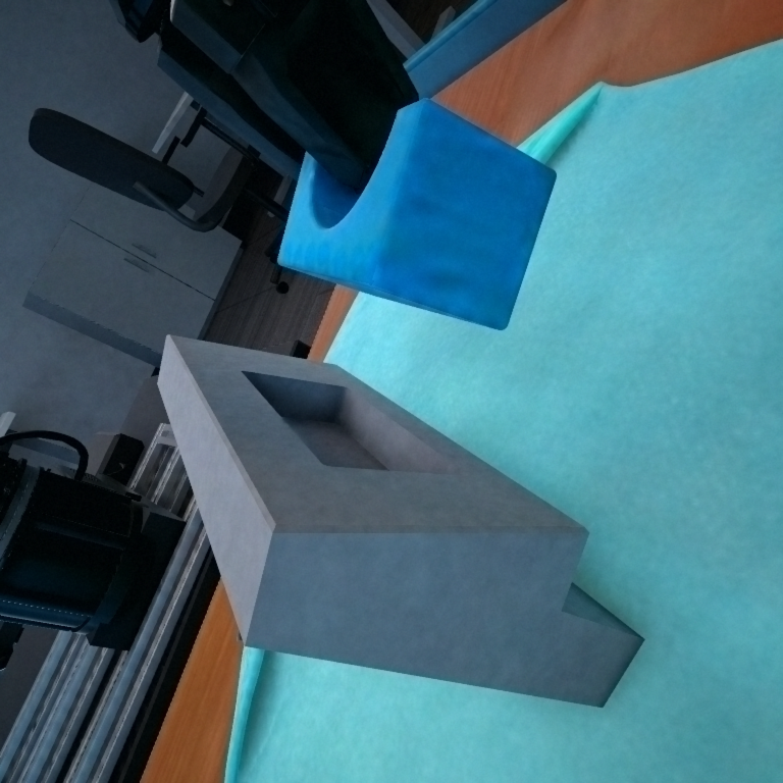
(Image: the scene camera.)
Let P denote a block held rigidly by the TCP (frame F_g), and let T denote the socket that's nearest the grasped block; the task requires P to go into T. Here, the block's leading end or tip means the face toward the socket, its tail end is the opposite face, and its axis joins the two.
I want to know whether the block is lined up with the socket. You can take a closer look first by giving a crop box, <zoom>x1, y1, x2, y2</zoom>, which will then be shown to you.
<zoom>190, 120, 670, 600</zoom>
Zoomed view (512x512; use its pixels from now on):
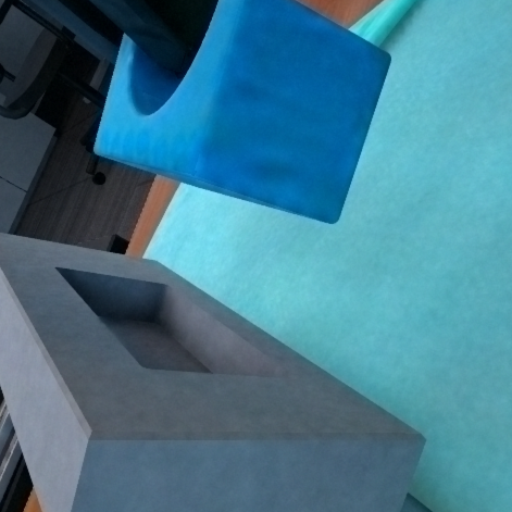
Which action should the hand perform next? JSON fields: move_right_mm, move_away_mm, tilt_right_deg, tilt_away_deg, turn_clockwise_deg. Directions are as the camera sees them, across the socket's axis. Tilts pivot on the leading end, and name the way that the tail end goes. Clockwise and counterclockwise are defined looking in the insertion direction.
{"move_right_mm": -0.6, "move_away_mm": 0.4, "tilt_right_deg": -2, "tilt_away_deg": -2, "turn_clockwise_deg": -2}
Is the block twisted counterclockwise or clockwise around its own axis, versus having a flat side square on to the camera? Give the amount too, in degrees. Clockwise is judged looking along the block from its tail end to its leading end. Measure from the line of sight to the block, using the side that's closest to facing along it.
counterclockwise, 25°
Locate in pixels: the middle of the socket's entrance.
[158, 314]
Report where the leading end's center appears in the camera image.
[195, 184]
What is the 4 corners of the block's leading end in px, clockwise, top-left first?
[91, 153], [192, 177], [339, 226], [197, 187]
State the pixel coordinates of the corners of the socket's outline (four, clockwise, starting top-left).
[53, 266], [167, 284], [299, 379], [143, 368]
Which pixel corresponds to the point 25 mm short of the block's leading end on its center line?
[232, 61]
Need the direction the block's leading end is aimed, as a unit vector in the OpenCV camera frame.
[-0.30, 0.94, 0.14]
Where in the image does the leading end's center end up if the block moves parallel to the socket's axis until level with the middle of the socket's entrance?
[161, 315]
